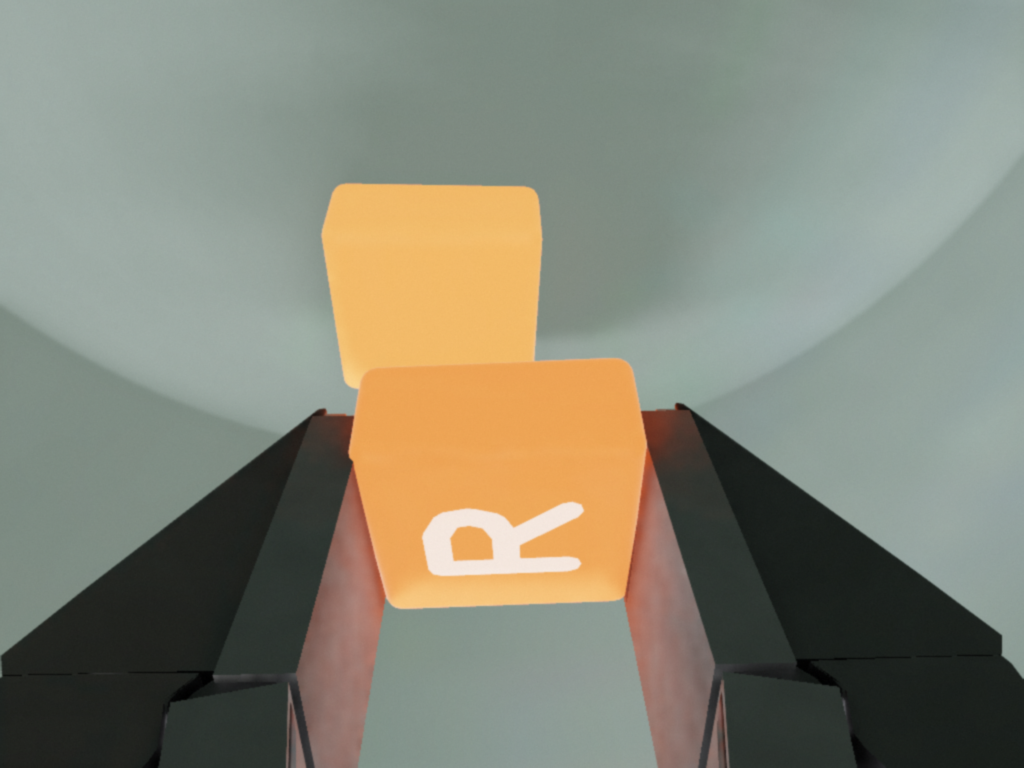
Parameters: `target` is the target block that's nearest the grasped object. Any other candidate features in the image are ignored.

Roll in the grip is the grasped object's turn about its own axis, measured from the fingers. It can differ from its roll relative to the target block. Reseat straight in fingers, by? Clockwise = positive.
+2°

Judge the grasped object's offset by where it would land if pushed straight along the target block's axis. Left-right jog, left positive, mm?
9.7 mm

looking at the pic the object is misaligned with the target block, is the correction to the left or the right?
to the left

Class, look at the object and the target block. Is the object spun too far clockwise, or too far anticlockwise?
anticlockwise

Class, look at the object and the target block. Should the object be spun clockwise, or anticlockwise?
clockwise

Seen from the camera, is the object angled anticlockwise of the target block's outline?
Yes

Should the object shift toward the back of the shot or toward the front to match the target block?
Toward the back
